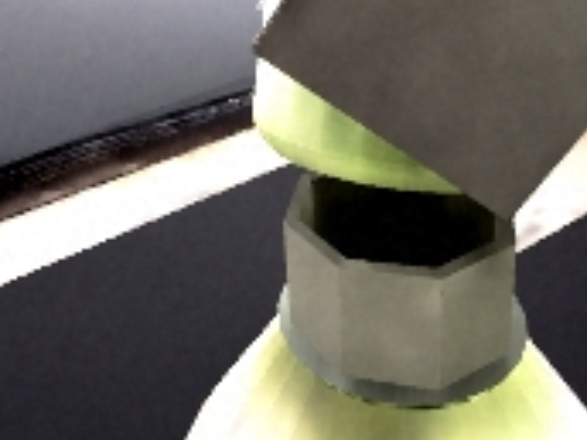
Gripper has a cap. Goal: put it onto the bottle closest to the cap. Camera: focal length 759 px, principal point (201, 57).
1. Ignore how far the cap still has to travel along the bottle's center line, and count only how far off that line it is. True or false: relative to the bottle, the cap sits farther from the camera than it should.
True
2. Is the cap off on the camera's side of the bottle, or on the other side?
the other side
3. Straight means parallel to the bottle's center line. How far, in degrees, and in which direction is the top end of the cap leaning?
6° to the right
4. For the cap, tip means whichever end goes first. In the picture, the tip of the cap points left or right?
left
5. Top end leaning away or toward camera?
away
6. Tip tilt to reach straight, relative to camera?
13° away from the camera.
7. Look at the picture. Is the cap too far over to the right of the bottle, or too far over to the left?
left
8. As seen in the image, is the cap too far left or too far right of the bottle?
Too far left
